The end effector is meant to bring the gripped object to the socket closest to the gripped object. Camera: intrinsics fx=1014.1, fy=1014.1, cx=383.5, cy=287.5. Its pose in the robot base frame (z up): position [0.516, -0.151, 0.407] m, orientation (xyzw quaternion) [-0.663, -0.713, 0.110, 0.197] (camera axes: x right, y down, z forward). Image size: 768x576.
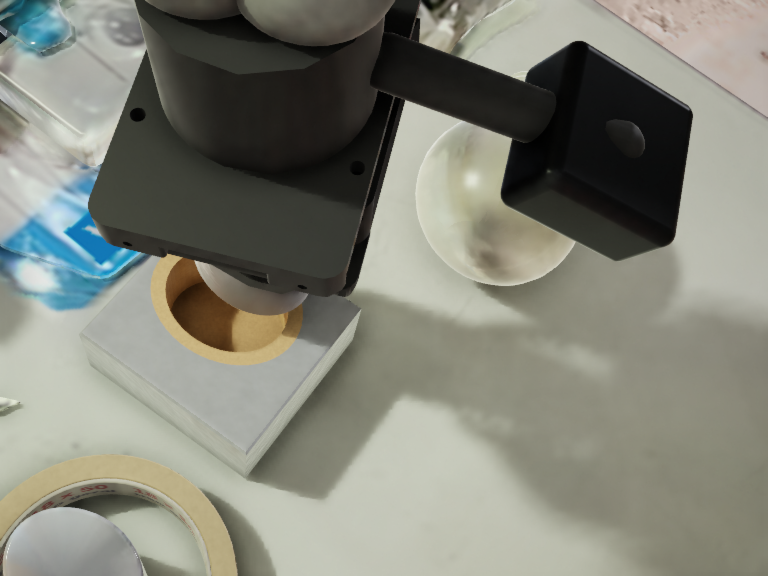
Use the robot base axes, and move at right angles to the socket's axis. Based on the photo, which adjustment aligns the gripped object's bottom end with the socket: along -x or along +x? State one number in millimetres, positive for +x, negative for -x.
10

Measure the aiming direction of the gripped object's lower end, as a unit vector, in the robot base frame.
[-0.14, -0.14, -0.98]

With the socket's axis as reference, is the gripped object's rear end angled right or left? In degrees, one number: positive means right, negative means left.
7

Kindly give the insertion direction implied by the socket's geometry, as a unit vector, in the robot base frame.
[0.00, 0.00, -1.00]

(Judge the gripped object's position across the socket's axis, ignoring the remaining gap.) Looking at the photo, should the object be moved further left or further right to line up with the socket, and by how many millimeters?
Further left, 10 mm

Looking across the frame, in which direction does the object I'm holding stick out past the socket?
To the right.

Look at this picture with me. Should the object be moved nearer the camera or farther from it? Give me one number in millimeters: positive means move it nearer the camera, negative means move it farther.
+9 mm

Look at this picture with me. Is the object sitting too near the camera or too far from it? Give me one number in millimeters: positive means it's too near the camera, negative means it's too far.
-9 mm

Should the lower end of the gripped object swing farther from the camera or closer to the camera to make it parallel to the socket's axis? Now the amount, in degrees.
9° closer

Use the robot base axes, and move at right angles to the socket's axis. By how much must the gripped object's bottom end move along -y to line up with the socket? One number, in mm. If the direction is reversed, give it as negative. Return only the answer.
9

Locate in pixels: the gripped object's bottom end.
[253, 261]

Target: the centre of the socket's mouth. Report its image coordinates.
[227, 299]

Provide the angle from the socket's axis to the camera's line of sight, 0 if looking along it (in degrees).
24

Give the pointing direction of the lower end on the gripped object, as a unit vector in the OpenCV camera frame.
[-0.26, 0.27, 0.93]

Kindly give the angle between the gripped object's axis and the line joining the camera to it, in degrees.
19

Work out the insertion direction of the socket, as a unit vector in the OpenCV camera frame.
[-0.13, 0.42, 0.90]

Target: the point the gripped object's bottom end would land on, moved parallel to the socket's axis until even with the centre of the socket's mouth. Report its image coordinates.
[252, 278]
